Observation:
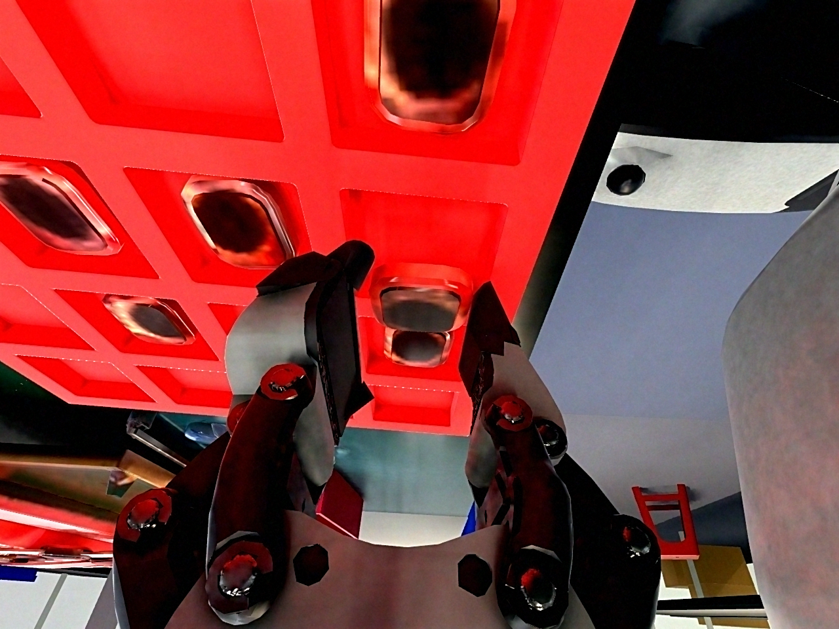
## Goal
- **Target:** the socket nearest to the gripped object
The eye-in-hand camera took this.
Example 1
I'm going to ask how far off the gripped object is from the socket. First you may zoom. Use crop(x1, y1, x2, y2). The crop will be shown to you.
crop(330, 110, 600, 380)
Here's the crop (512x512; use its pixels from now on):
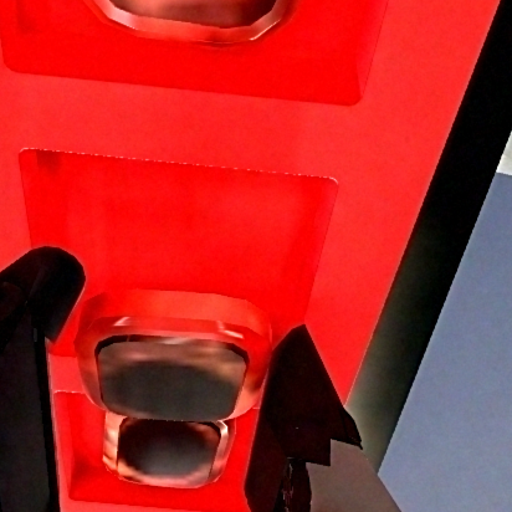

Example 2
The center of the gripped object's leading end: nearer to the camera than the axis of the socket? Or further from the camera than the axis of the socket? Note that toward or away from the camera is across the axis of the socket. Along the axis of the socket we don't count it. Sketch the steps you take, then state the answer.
Leading end at (173, 338), socket at (173, 280)
Gap along the axis ≈ 11.5 mm
Pushed straight in, it lands at (176, 292)
Its miss has a component of 11.8 px further from the camera
Scale that way ≈ 3.78 px/mm
Offset = 11.8 / 3.78 = 3.1 mm
=> Further

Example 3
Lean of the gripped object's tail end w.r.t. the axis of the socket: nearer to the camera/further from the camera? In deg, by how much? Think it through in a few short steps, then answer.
Leading end at (173, 338)
10 mm back along its center line: (169, 388)
If it were straight, that would be at (170, 382)
The difference has a component of 7.5 px further from the camera
At about 3.48 px/mm, that's 7.5 / 3.48 = 2.2 mm
Its tail end leans asin(2.2 / 10) = 13° that way, so its leading end points nearer to the camera
=> Further, 13 deg

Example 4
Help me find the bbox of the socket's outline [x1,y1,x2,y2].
[17, 148, 350, 377]

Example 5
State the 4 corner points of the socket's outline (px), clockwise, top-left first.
(17, 148), (350, 178), (287, 377), (41, 356)

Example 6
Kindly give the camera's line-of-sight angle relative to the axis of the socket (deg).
45 deg

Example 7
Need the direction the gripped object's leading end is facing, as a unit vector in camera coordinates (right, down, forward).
[0.06, -0.91, 0.41]

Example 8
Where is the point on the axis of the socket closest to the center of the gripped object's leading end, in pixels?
(169, 326)

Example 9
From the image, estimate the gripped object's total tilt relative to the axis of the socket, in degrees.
12 deg
